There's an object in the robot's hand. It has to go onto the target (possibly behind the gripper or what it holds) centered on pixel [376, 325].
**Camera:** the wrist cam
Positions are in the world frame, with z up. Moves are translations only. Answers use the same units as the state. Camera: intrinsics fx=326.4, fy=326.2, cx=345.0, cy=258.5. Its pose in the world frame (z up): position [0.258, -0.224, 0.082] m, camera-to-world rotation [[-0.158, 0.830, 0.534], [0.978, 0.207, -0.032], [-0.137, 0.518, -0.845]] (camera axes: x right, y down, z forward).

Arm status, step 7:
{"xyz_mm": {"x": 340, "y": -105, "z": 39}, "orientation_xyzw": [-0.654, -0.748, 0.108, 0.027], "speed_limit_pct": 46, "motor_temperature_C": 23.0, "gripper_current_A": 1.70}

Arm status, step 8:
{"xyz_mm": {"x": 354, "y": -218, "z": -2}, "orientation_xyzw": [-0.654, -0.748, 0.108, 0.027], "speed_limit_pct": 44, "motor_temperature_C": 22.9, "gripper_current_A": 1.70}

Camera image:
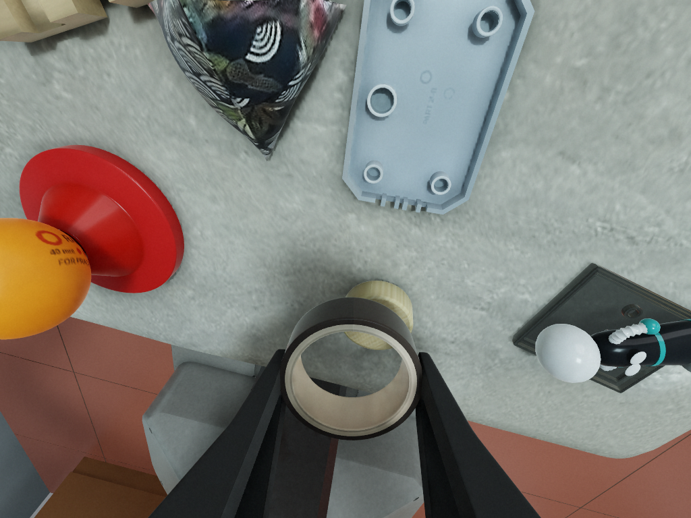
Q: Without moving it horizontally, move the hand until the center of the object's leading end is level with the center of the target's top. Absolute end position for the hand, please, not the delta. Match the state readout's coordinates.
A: {"x": 354, "y": -218, "z": -22}

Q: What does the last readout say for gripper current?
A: 1.70 A

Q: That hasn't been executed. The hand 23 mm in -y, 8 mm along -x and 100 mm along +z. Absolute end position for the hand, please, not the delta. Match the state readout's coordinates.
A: {"x": 346, "y": -241, "z": 98}

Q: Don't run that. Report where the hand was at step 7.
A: {"x": 340, "y": -105, "z": 39}

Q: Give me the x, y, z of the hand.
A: {"x": 354, "y": -218, "z": -2}
